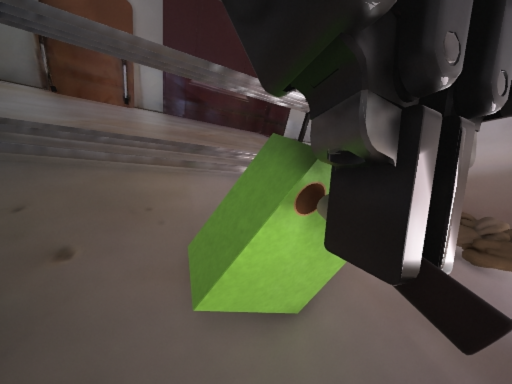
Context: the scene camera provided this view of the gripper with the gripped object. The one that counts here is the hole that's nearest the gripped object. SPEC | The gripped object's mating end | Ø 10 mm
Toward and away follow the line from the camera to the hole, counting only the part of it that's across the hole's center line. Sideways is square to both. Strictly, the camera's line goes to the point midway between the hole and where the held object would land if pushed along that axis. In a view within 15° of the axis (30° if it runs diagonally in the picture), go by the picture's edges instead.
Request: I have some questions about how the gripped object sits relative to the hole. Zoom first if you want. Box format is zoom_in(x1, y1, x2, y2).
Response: zoom_in(280, 150, 380, 250)
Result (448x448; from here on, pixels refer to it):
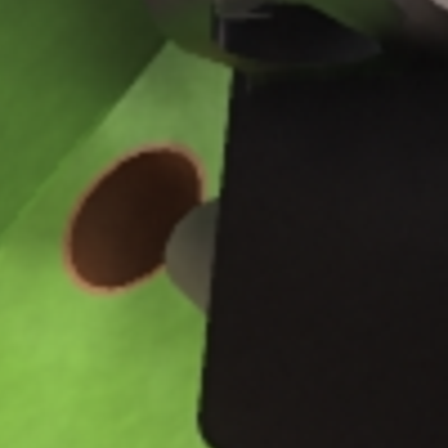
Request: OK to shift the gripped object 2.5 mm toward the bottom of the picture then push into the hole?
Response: No. Tilt the gripped object's back end 5 degrees toward the top of the picture and 5 degrees away from the viewer, pivoting on its leading end. Then make that move, and guide it straight in.
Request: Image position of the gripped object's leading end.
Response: [210, 240]
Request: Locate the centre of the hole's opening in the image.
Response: [137, 221]
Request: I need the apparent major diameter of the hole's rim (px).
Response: 161 px
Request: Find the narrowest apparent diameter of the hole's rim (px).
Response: 103 px
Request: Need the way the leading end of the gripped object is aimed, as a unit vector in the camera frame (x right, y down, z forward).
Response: [-0.27, -0.48, 0.84]
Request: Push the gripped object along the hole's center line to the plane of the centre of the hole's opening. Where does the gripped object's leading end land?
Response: [158, 205]
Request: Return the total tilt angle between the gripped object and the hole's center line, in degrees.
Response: 7 degrees
